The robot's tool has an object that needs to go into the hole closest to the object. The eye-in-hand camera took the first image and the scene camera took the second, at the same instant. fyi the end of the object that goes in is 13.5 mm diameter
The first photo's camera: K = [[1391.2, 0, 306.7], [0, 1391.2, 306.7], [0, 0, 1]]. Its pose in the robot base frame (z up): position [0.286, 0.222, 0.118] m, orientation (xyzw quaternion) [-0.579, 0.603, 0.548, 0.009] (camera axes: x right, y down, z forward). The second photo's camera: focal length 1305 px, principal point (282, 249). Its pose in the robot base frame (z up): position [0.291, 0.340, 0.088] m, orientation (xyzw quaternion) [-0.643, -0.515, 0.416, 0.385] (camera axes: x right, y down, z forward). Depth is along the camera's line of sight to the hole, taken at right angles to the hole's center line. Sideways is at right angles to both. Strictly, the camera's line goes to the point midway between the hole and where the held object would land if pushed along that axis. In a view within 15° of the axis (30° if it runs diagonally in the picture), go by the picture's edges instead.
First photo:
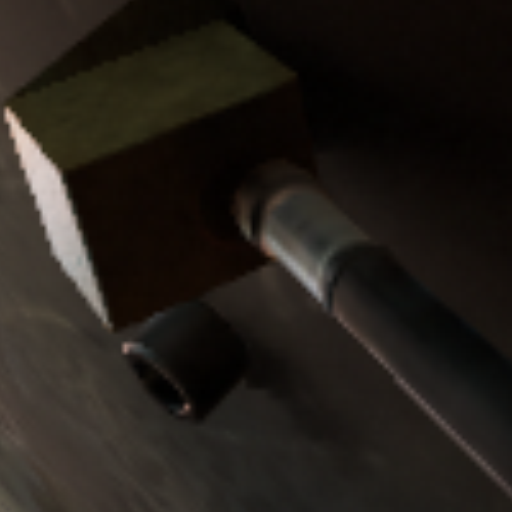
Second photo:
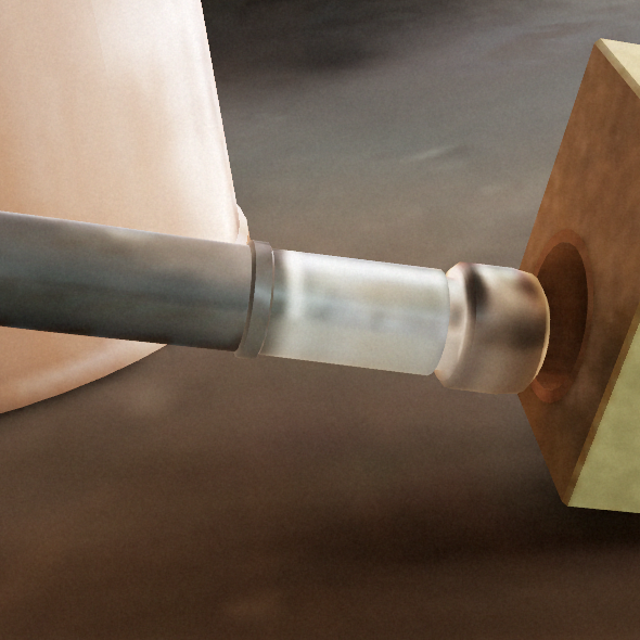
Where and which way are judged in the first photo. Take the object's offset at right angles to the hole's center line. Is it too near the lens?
No
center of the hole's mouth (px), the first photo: (246, 197)
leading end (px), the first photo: (268, 196)
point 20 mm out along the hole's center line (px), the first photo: (305, 253)
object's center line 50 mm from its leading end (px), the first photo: (437, 356)
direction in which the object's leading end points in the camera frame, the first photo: [-0.45, -0.46, 0.77]
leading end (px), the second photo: (531, 334)
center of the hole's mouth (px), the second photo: (556, 315)
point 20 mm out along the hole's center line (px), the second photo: (374, 293)
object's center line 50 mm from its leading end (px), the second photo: (61, 276)
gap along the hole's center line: 1.8 mm
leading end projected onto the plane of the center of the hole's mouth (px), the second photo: (547, 336)
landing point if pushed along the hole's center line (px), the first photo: (263, 192)

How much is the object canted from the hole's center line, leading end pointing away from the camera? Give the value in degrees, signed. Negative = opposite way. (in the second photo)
0
